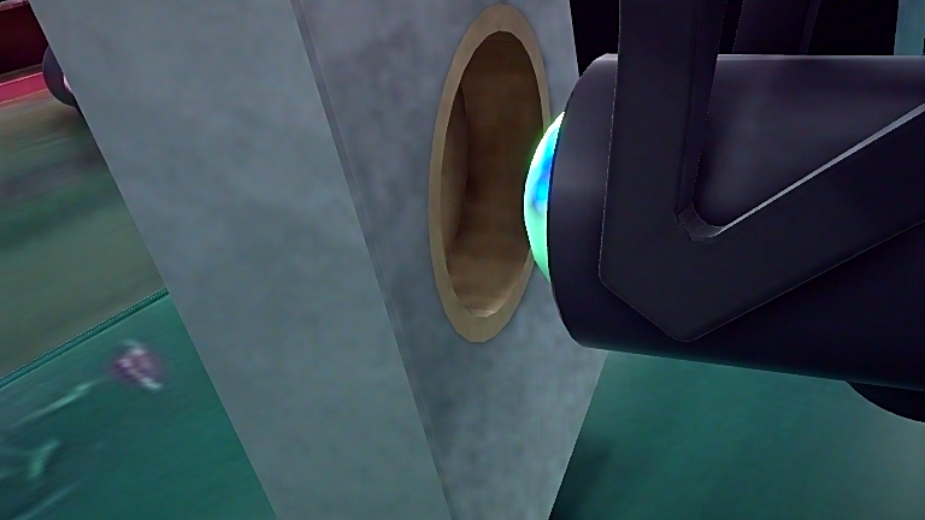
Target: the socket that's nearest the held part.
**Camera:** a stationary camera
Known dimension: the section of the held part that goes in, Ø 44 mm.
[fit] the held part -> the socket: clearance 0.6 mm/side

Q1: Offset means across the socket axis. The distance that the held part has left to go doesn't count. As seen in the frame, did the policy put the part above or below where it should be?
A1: Below
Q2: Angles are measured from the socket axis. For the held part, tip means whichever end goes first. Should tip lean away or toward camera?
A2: toward
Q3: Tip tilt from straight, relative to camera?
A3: 4° away from the camera.
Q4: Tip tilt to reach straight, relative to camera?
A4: 4° toward the camera.
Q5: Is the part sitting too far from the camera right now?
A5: No
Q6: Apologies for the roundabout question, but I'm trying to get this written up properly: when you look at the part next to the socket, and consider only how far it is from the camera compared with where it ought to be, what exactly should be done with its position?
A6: Move it farther from the camera
